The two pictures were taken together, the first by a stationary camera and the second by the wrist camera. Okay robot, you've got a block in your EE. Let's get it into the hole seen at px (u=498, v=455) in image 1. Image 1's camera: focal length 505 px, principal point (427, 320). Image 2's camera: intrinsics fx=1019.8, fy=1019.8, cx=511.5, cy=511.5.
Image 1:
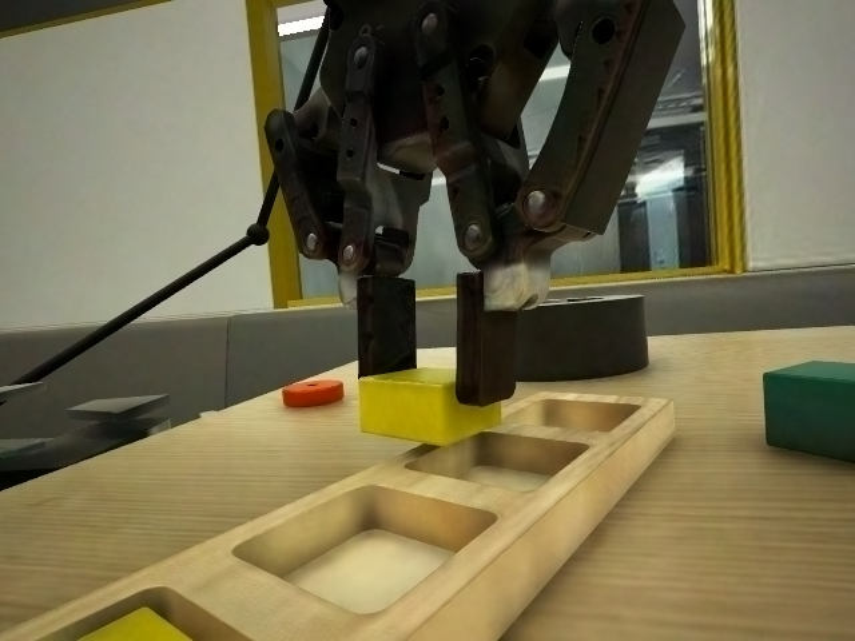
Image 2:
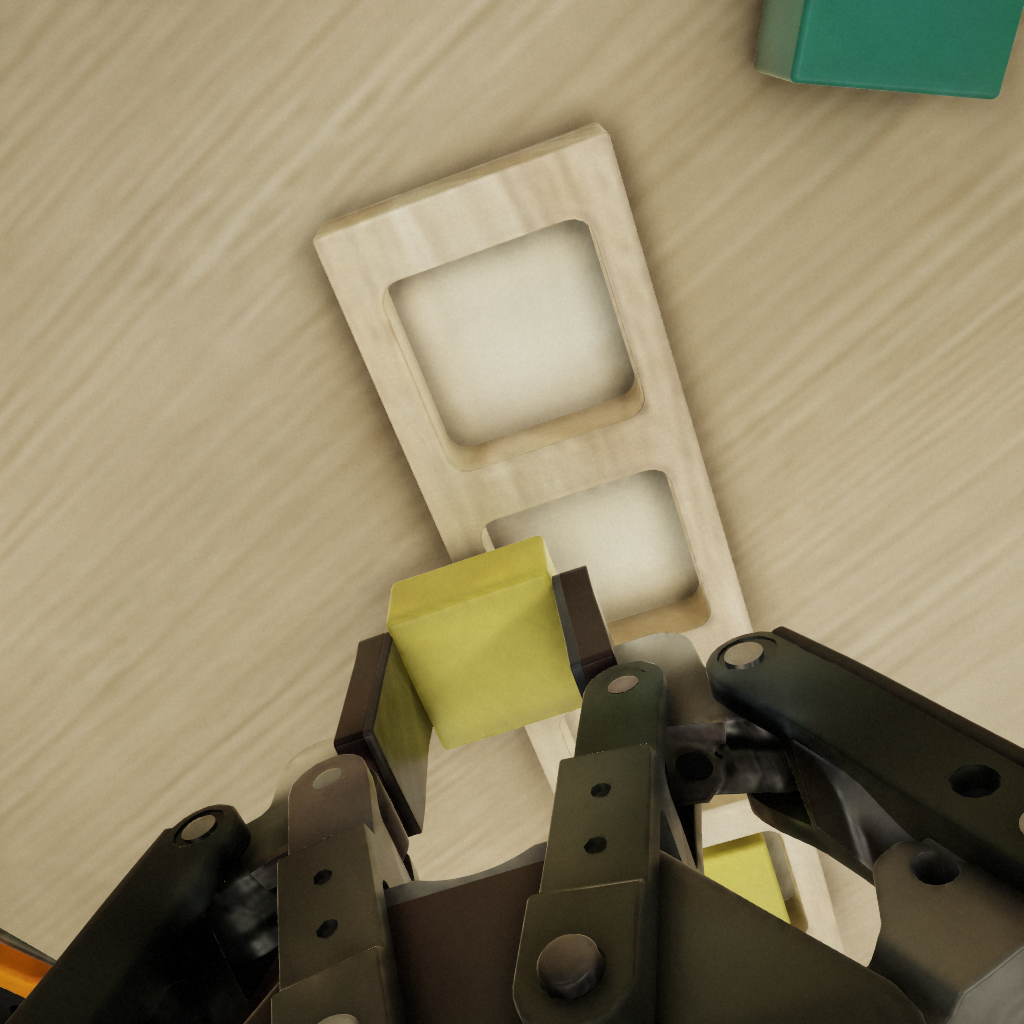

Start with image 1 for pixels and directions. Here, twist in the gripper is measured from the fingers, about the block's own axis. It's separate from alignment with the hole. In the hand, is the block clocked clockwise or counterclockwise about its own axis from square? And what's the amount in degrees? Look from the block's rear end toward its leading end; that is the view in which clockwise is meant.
0 degrees
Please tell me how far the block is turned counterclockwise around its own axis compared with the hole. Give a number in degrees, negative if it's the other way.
0
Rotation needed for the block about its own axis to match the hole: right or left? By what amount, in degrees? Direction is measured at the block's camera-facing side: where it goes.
0 degrees
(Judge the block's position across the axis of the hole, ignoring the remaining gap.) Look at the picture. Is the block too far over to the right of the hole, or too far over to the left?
left
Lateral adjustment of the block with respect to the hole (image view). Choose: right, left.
Right
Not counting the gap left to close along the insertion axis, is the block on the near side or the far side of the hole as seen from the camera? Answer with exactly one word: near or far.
far
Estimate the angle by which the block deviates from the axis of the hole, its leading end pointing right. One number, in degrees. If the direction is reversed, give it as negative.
-3
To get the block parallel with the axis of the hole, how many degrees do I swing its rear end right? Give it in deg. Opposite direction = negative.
-3
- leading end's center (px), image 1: (431, 428)
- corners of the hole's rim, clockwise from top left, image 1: (397, 466), (476, 429), (595, 443), (531, 493)
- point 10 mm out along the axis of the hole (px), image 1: (495, 419)
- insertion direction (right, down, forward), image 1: [0.08, 1.00, 0.05]
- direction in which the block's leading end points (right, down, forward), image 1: [0.03, 1.00, 0.01]
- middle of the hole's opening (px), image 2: (598, 576)
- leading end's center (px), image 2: (492, 621)
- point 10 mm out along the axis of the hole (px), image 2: (604, 602)
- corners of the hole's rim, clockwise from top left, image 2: (475, 526), (666, 464), (715, 623), (537, 677)
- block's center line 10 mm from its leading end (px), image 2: (493, 647)
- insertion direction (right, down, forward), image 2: [-0.04, -0.46, 0.89]
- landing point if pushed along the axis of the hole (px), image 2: (491, 608)
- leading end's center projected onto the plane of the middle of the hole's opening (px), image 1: (433, 444)
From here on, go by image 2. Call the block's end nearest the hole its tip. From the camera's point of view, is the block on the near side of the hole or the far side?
The far side.
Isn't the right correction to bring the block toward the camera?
Yes
